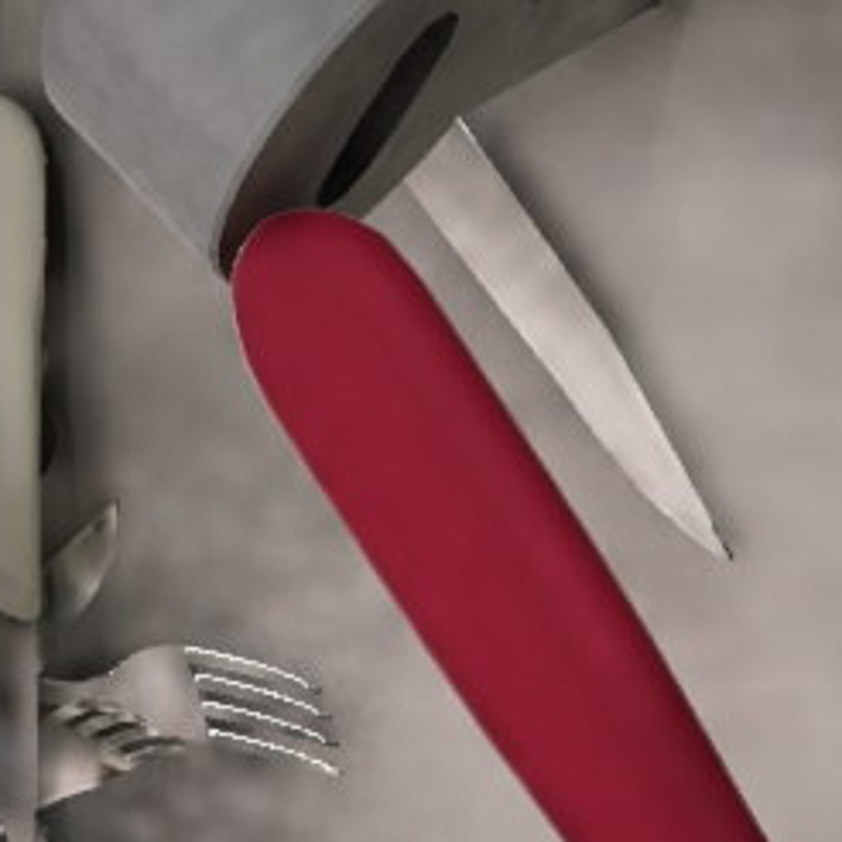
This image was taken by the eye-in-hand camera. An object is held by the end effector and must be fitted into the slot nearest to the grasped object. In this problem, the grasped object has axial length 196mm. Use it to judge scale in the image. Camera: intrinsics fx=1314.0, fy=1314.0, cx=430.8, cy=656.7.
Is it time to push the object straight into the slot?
Not yet. Tilt the object's rear end 10° right and 5° farther from the camera, pivoting on its leading end. Shift the object 1.39 cm right and 0.69 cm farther from the camera. Then push it straight in.

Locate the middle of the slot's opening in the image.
(383, 116)

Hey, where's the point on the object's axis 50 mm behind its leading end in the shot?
(583, 719)

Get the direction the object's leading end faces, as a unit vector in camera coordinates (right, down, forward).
[-0.54, -0.84, 0.05]

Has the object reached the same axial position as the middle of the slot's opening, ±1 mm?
Yes

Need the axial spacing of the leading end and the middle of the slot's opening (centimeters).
0.09 cm

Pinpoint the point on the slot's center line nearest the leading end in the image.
(390, 124)

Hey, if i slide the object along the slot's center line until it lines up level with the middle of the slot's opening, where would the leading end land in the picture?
(255, 219)
